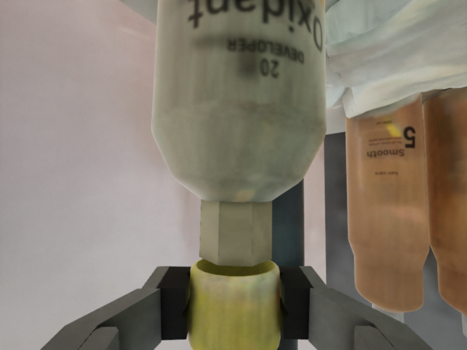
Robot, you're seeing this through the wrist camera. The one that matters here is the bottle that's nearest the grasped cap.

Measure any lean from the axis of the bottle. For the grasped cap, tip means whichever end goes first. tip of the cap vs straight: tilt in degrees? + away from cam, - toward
+5°

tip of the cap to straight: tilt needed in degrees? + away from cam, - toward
-5°

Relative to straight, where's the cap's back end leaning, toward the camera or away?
It's leaning toward the camera.
